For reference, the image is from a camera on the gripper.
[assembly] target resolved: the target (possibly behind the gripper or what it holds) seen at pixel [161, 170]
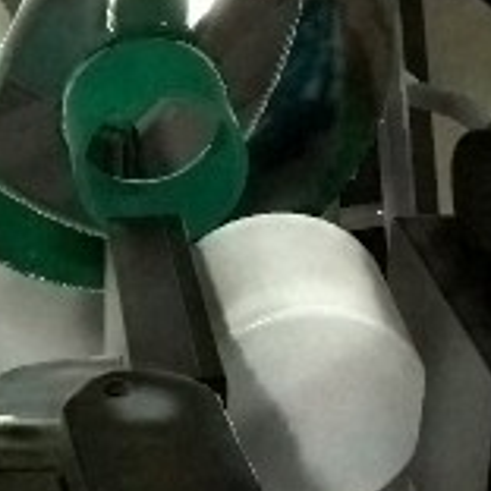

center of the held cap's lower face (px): (270, 316)
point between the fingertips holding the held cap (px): (274, 323)
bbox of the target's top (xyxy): [74, 90, 247, 246]
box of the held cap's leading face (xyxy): [153, 212, 386, 413]
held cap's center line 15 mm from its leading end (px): (299, 400)
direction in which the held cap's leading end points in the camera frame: [-0.05, -0.44, 0.89]
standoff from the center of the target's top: 31.6 mm
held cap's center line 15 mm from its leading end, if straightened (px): (298, 397)
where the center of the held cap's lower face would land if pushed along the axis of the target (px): (224, 179)

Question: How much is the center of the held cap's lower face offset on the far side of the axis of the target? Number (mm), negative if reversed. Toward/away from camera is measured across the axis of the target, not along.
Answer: 3.5

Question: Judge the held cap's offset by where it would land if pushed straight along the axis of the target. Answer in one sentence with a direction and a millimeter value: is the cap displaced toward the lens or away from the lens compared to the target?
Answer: It is displaced 3.5 mm away from the lens.

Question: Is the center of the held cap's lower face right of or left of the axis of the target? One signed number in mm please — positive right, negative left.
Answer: 6.5

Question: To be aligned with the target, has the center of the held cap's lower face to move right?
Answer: no
